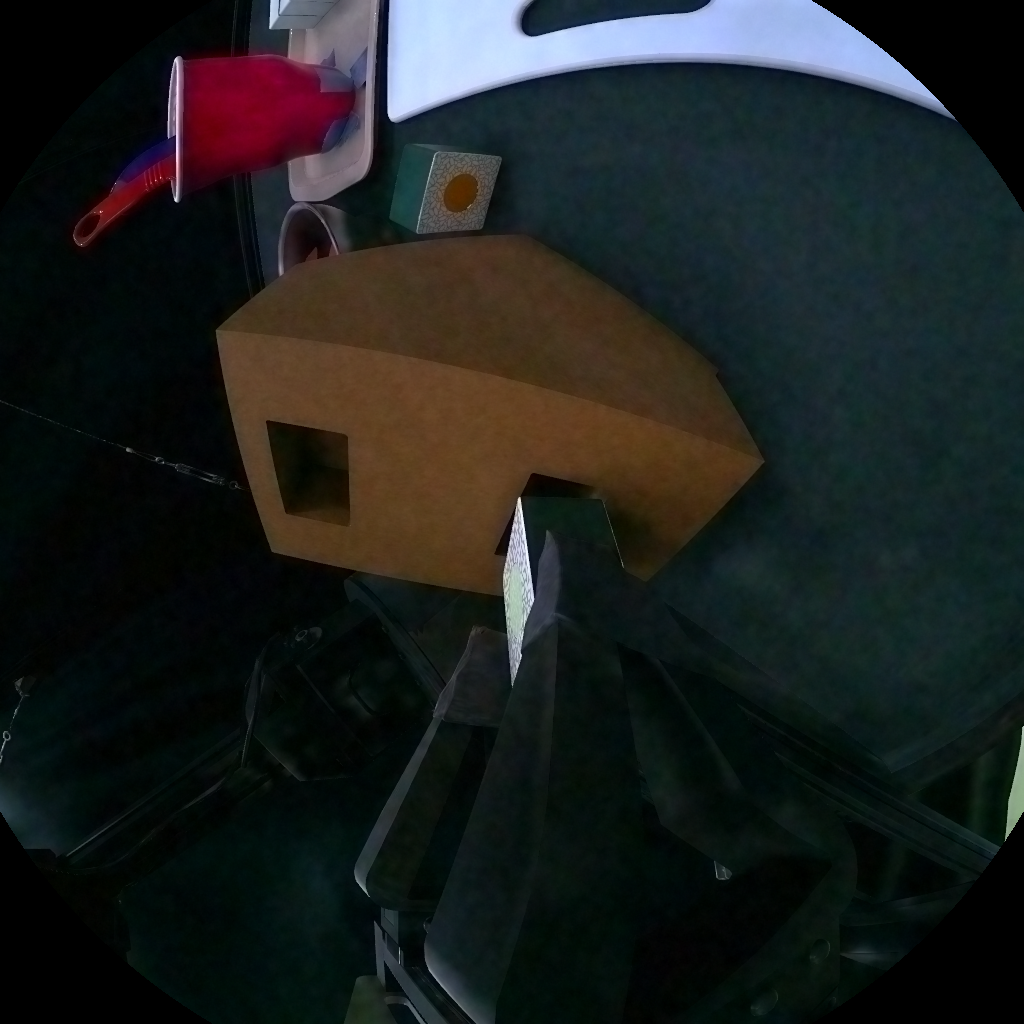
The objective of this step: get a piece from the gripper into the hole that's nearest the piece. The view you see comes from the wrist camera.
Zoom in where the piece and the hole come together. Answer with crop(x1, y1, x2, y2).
crop(410, 420, 620, 630)
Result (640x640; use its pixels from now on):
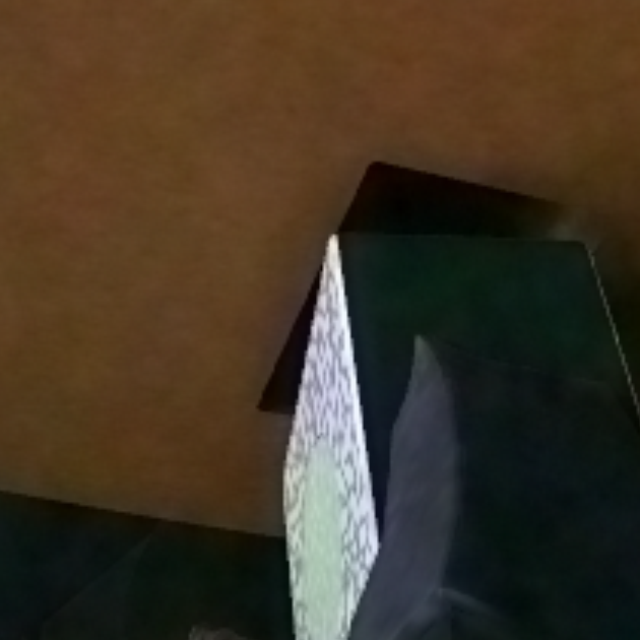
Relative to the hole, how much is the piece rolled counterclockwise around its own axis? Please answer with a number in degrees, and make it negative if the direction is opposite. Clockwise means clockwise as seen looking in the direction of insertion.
+8.9
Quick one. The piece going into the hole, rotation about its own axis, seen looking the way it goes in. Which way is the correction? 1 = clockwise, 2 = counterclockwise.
1
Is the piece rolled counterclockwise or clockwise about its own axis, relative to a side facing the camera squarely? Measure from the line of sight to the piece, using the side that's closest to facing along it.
clockwise
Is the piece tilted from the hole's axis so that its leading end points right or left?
left
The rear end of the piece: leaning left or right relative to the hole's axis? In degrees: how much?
right, 6.1 degrees
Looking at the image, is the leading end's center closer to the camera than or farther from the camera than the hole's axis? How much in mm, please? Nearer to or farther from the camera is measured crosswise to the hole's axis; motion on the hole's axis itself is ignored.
0 mm
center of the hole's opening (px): [419, 322]
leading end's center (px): [419, 367]
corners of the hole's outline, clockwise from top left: [370, 159], [619, 216], [455, 443], [253, 409]
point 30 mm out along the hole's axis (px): [430, 625]
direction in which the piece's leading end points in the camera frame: [-0.08, -0.75, 0.66]
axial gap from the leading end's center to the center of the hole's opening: 5 mm
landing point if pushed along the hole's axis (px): [417, 322]
